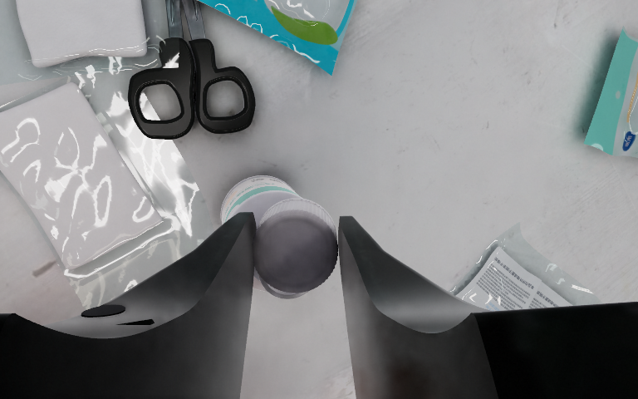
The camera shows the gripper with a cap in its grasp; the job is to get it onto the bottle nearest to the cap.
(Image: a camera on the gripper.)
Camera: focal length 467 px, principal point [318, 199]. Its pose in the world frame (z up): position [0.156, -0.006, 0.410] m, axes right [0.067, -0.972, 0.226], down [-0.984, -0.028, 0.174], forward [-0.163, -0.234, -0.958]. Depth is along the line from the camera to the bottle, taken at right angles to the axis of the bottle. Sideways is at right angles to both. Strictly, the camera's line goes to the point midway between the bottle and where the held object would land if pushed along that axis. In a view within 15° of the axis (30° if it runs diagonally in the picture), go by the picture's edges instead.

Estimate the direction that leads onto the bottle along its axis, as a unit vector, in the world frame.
[0.00, 0.00, -1.00]
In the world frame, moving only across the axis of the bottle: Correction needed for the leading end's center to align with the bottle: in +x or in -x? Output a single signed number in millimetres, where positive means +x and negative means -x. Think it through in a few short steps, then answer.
Move right ≈ -8.0 mm, along [0.55, -0.84, 0.00]
Move away from the camera ≈ 10.2 mm, along [-0.84, -0.55, 0.00]
x: -8.0 × 0.55 + 10.2 × -0.84 = -13.0 mm
=> -13.0
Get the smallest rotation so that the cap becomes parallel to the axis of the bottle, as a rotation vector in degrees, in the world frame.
[12, 0, 0]
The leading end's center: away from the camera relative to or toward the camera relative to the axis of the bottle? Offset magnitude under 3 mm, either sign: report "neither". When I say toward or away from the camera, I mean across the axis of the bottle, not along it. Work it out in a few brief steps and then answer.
Leading end at [296, 237], bottle at [290, 269]
Gap along the axis ≈ 3.2 mm
Pushed straight on, it lands at [295, 234]
Its miss has a component of 26.7 px toward the camera
Scale that way ≈ 2.62 px/mm
Offset = 26.7 / 2.62 = 10.2 mm
=> Toward
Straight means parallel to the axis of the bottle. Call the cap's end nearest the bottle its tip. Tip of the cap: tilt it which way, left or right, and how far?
10° to the left
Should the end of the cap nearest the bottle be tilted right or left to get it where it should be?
left
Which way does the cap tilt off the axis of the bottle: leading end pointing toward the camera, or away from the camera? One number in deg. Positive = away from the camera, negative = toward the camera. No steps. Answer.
+7
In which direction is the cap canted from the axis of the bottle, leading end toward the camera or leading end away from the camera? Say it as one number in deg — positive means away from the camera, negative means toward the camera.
+7
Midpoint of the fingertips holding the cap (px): [293, 207]
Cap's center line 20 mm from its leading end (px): [294, 252]
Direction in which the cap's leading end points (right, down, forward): [-0.01, -0.17, 0.99]
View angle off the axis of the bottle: 21 deg
